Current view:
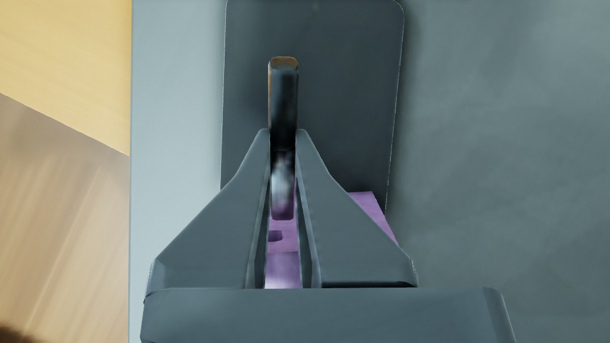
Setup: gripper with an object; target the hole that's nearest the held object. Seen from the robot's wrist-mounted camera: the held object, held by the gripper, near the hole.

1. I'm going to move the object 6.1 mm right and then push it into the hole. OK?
No. That move goes the wrong way. Tilt the object's tail end 3° left and 28° farther from the camera, pivoting on its leading end. Shift the object 6.1 mm left. Then push it straight in.

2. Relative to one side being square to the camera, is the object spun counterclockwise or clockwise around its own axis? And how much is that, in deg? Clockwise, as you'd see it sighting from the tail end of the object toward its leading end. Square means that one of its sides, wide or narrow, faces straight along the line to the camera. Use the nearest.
counterclockwise, 2°

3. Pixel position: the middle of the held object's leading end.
[282, 212]

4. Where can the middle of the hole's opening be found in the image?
[267, 236]

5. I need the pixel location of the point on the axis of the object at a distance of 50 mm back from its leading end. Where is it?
[283, 94]

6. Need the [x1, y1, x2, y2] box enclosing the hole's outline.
[250, 230, 283, 242]

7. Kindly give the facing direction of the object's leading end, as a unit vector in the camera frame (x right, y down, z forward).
[-0.03, 0.76, 0.65]

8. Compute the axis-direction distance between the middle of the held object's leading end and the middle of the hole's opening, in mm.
8.4 mm

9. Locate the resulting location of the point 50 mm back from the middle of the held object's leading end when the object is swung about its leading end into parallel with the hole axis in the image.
[271, 71]

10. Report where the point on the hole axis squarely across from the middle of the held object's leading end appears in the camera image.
[265, 214]

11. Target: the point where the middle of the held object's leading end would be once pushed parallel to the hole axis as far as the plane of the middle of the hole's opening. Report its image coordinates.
[284, 234]
